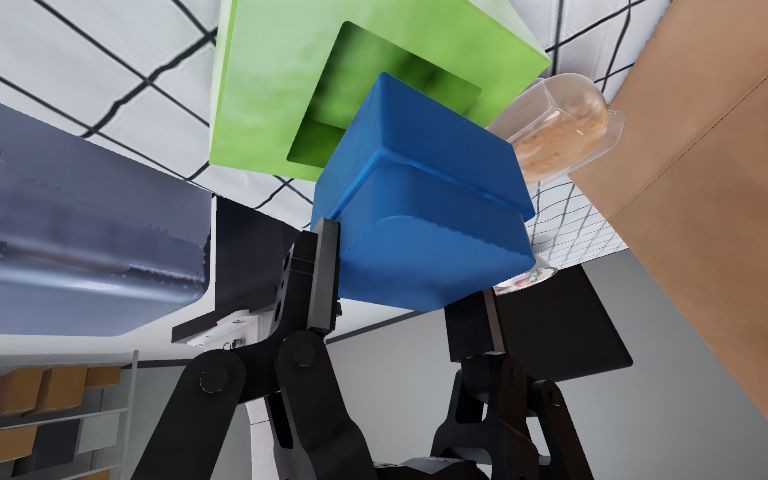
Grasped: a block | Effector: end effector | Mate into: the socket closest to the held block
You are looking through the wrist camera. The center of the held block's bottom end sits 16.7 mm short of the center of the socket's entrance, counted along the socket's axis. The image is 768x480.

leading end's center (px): (407, 164)
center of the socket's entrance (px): (380, 126)
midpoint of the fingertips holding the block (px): (400, 258)
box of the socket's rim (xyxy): [285, 18, 483, 183]
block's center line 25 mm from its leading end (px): (411, 210)
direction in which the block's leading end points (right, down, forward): [-0.02, -0.86, 0.51]
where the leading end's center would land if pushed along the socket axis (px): (398, 137)
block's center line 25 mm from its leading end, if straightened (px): (422, 212)

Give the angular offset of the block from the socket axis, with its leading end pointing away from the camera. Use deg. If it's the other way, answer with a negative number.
8

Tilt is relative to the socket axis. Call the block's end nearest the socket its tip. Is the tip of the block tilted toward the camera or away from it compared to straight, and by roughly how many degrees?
Away from the camera, 8°

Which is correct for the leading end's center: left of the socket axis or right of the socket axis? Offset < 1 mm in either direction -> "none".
right

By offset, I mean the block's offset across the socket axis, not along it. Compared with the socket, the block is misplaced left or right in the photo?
Right

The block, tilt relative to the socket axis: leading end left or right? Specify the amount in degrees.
10° right

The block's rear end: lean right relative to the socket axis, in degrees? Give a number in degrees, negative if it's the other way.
-10

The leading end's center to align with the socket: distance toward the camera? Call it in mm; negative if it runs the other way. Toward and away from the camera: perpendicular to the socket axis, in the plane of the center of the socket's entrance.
10.1

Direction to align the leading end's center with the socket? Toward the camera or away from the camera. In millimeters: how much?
10.1 mm toward
